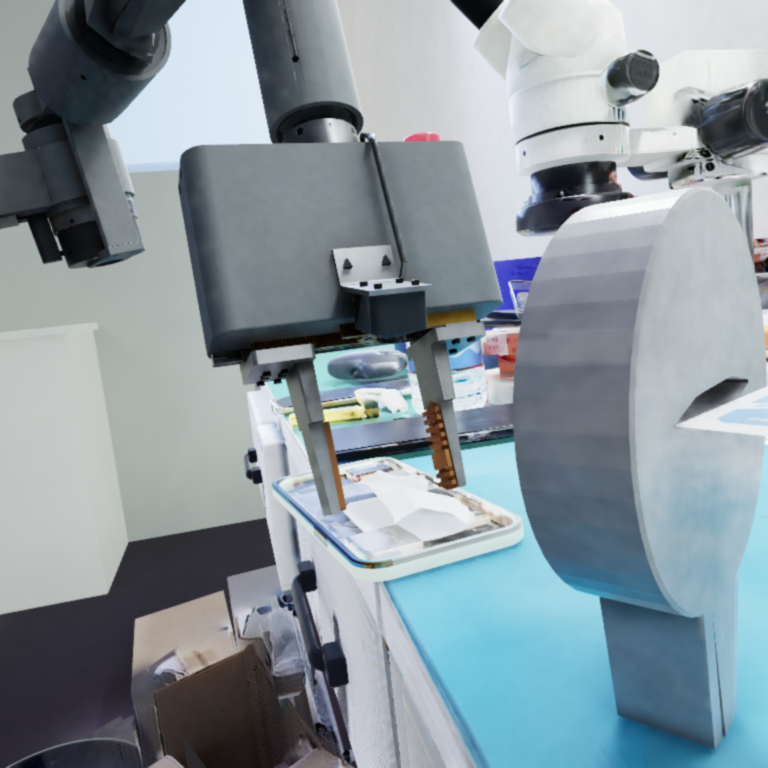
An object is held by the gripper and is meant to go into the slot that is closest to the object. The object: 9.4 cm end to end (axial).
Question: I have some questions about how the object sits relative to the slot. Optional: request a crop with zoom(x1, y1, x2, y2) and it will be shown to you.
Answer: zoom(528, 260, 768, 500)
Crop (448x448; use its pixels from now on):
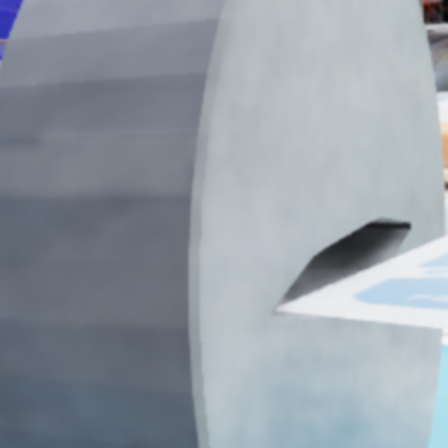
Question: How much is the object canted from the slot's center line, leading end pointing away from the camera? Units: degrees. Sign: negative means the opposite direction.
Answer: 8
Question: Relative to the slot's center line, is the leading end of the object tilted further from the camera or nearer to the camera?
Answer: Further
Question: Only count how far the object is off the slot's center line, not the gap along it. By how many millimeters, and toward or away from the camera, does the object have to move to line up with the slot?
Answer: 10 mm away from the camera.
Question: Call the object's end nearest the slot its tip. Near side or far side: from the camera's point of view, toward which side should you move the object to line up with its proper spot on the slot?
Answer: Far side
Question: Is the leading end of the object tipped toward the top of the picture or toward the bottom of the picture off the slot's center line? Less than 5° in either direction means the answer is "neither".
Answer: neither
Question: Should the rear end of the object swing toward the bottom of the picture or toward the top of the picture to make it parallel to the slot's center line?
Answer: Up
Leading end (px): [383, 263]
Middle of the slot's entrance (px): [350, 264]
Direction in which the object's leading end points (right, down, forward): [-0.64, -0.06, 0.76]
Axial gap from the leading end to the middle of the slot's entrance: 6 mm
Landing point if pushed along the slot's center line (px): [320, 261]
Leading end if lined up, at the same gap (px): [410, 265]
